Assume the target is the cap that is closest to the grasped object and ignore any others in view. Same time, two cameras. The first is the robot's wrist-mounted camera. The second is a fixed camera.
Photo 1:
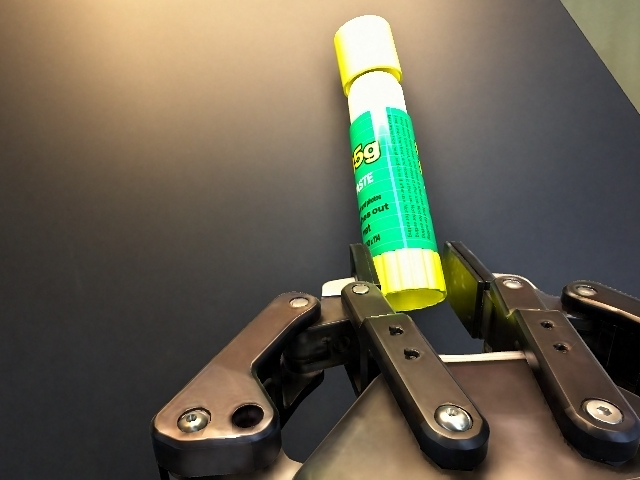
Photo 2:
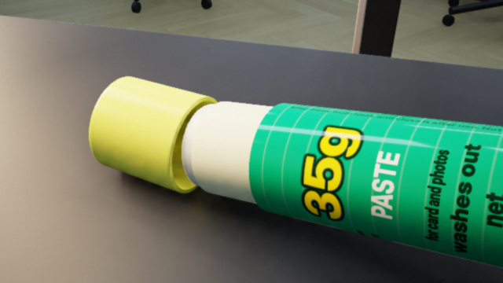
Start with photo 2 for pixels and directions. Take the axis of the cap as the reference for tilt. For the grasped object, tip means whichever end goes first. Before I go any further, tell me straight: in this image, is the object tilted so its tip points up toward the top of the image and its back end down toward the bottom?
No

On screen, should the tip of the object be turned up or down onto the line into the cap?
up

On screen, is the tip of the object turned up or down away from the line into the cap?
down

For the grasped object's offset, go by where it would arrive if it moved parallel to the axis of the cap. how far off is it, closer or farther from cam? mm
closer, 1.2 mm

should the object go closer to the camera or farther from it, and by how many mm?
farther from the camera, 1.2 mm

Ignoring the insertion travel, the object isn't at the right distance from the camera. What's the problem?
It's too close to the camera.

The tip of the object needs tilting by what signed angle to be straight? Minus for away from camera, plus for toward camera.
+11°

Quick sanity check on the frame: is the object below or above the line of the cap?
Above
